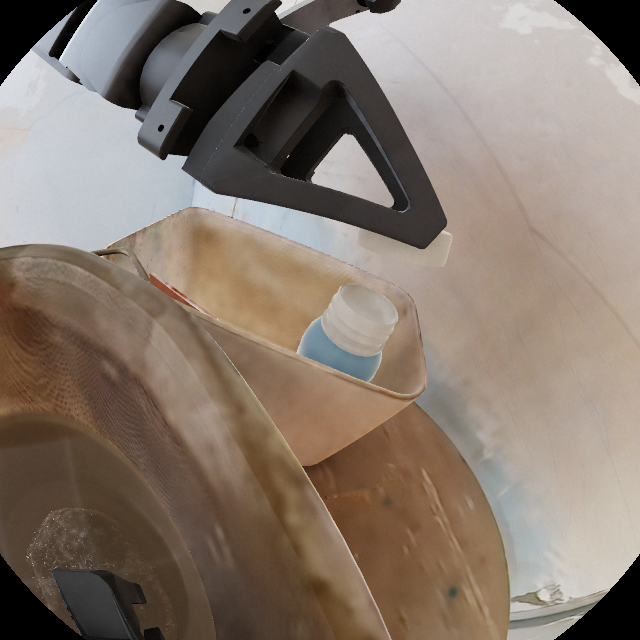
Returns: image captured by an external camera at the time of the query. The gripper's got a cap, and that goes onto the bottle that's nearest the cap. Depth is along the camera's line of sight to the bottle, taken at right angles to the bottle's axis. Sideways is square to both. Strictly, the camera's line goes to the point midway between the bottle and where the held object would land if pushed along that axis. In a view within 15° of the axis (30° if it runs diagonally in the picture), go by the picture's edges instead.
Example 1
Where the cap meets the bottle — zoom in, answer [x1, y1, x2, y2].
[260, 180, 480, 400]
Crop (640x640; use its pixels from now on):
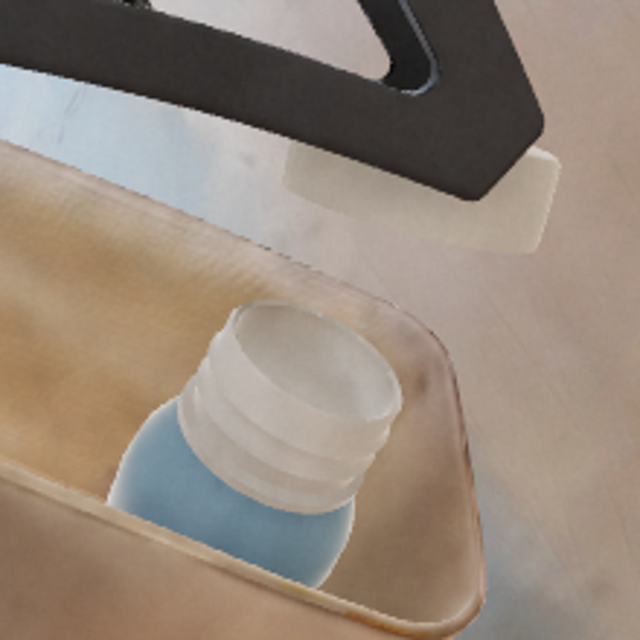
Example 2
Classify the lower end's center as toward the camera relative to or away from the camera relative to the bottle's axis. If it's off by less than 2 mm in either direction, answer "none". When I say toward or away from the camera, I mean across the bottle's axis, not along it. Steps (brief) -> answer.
Lower end at (410, 208), bottle at (319, 355)
Gap along the axis ≈ 33.3 mm
Pushed straight on, it lands at (317, 372)
Its miss has a component of 15.5 px toward the camera
Scale that way ≈ 2.73 px/mm
Offset = 15.5 / 2.73 = 5.7 mm
Final answer: toward
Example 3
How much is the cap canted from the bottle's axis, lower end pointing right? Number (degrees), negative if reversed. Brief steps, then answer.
Lower end at (410, 208)
10 mm back along its center line: (424, 145)
If it were straight, that would be at (440, 153)
The difference has a component of 17.2 px left
At about 6.7 px/mm, that's 17.2 / 6.7 = 2.6 mm
Its top leans asin(2.6 / 10) = 15° that way, so its lower end points right
Final answer: 15
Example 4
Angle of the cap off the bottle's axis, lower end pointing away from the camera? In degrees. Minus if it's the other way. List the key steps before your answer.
If it were straight, the cap would be seen about 74° from end-on
It's seen about 81° from end-on
Its top leans 81 - 74 = 7° away from the camera, so its lower end points toward the camera
Final answer: -7
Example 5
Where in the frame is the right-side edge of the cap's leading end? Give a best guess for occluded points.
(537, 245)
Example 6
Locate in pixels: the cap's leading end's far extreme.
(421, 192)
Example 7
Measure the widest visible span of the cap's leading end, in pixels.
266 px
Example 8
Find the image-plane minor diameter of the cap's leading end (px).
43 px
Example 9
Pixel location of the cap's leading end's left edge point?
(282, 176)
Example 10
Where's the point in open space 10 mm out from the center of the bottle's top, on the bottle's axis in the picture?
(344, 310)
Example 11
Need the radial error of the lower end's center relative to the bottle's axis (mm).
5.8 mm
